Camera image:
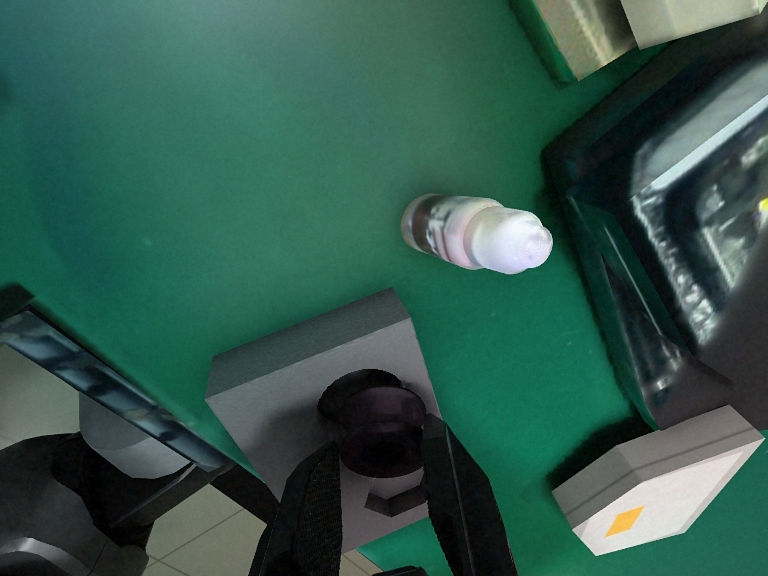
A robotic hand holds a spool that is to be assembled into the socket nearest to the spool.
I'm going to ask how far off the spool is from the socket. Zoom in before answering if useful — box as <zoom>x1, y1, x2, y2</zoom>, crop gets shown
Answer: <zoom>290, 300, 500, 510</zoom>
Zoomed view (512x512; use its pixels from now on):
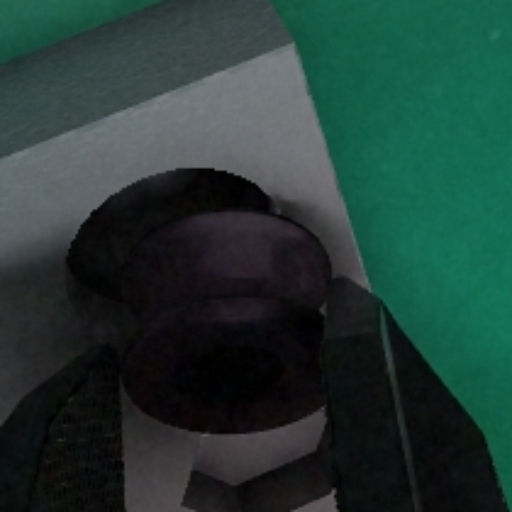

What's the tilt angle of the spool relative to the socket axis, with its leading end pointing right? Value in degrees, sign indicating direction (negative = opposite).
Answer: 13

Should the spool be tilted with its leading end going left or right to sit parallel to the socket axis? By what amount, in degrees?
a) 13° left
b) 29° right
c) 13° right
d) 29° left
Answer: a

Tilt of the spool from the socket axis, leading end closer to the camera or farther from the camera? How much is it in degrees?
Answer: closer, 7°

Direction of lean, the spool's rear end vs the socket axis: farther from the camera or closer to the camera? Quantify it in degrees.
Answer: farther, 7°

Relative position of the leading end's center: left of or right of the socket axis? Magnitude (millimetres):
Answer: right, 6.5 mm

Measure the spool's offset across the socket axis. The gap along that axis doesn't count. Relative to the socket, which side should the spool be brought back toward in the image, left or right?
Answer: Left

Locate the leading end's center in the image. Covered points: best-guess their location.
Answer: [226, 277]

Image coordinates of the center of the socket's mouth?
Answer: [178, 262]

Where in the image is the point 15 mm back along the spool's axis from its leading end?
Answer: [232, 366]

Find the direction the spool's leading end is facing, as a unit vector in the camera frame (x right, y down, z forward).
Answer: [-0.05, -0.60, 0.80]

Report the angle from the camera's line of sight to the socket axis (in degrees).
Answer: 45°

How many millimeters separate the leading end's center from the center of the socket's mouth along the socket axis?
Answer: 5.2 mm

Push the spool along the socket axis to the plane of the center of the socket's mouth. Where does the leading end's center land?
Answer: [218, 255]
